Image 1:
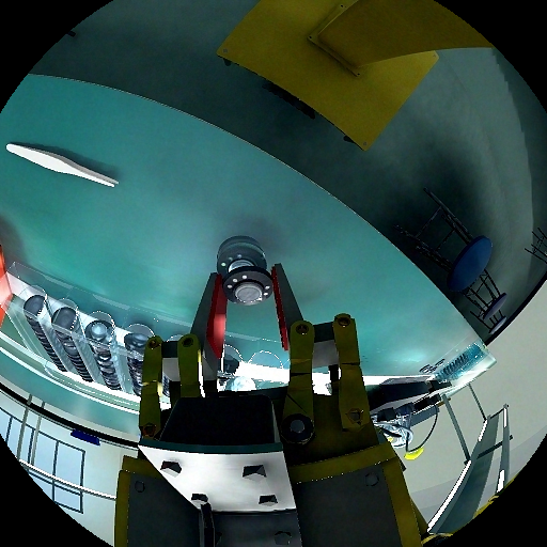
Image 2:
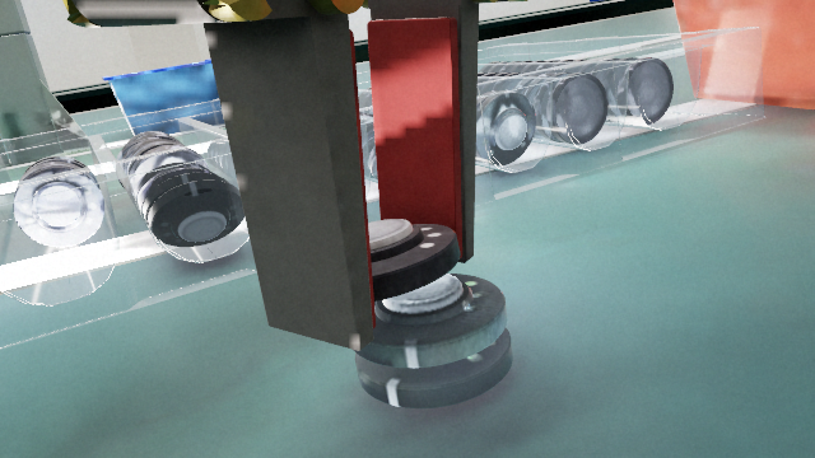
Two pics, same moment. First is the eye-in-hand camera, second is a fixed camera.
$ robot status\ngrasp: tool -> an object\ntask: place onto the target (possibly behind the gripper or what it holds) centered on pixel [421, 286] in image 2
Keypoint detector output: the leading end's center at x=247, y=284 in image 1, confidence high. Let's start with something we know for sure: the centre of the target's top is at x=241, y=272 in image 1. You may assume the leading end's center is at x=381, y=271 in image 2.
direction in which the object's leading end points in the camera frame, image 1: [-0.13, -0.70, 0.70]
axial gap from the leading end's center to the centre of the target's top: 4.2 mm
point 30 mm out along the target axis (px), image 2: x=400, y=155
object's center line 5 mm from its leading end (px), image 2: x=376, y=251
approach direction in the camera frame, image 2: [0.15, 0.94, 0.31]
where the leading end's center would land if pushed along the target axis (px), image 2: x=384, y=288

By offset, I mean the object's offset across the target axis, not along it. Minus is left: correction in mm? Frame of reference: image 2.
8.2 mm

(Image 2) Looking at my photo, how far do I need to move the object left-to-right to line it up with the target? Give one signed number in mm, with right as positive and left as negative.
+8.2 mm
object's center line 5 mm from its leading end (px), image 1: x=248, y=289

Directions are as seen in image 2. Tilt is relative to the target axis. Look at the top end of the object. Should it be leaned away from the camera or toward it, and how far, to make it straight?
Toward the camera, 4 degrees

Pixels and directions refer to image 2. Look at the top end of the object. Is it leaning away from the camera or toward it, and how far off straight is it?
Away from the camera, 4 degrees
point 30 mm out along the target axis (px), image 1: x=243, y=303

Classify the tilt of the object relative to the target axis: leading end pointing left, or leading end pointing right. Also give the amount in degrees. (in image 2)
4° right

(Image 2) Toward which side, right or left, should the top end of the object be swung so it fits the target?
right
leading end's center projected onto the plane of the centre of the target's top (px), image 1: x=247, y=280

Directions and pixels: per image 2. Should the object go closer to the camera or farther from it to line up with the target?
Closer

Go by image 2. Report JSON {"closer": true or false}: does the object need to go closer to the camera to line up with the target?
{"closer": true}

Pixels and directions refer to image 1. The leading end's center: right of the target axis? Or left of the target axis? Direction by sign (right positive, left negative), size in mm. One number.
3.8

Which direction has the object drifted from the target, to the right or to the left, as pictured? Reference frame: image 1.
It has drifted to the right.

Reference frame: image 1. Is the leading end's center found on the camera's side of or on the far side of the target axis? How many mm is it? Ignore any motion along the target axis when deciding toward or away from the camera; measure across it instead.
7.7 mm to the far side
